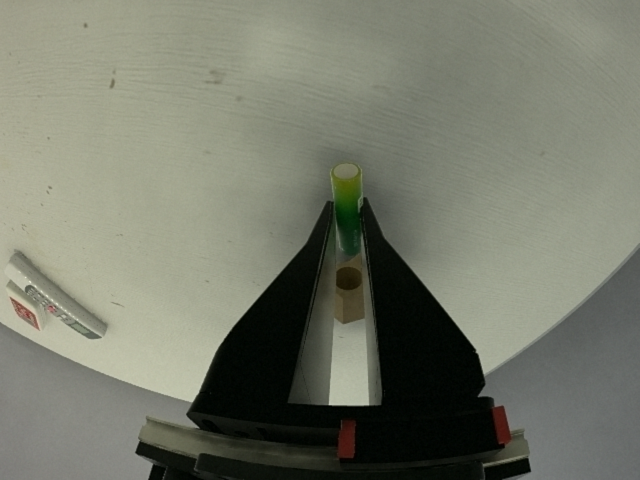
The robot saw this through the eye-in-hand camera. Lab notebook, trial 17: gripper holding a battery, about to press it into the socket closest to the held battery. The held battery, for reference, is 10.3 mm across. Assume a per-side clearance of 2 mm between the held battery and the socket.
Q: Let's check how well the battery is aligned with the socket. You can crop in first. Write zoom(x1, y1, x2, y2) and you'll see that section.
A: zoom(270, 140, 450, 320)
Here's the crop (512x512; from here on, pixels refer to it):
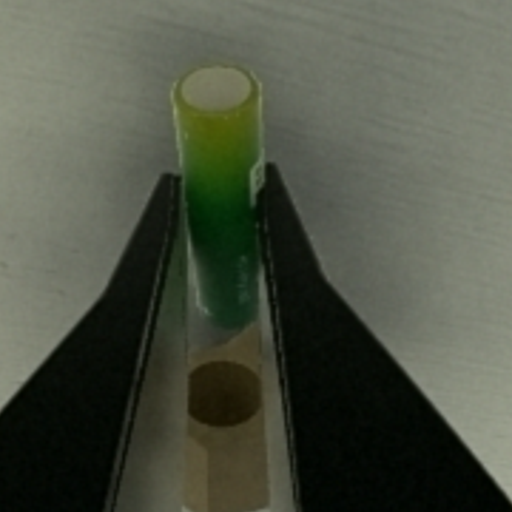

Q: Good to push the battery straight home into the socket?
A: No. Swing the battery's rear end 3 degrees right and 9 degrees farther from the camera, pivoting on its leading end. Shift the battery 0.0014 m left and 0.0017 m closer to the camera. Then slide it straight in.
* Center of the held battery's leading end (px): (231, 307)
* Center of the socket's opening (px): (222, 393)
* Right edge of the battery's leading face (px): (263, 307)
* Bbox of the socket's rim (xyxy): [179, 360, 264, 427]
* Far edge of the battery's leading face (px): (231, 281)
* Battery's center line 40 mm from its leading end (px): (218, 115)
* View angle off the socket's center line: 38 degrees
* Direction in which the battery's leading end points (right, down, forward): [0.12, 0.59, 0.80]
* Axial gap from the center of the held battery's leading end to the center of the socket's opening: 0.0192 m
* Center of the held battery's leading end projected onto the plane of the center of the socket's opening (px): (230, 385)
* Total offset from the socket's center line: 0.0022 m
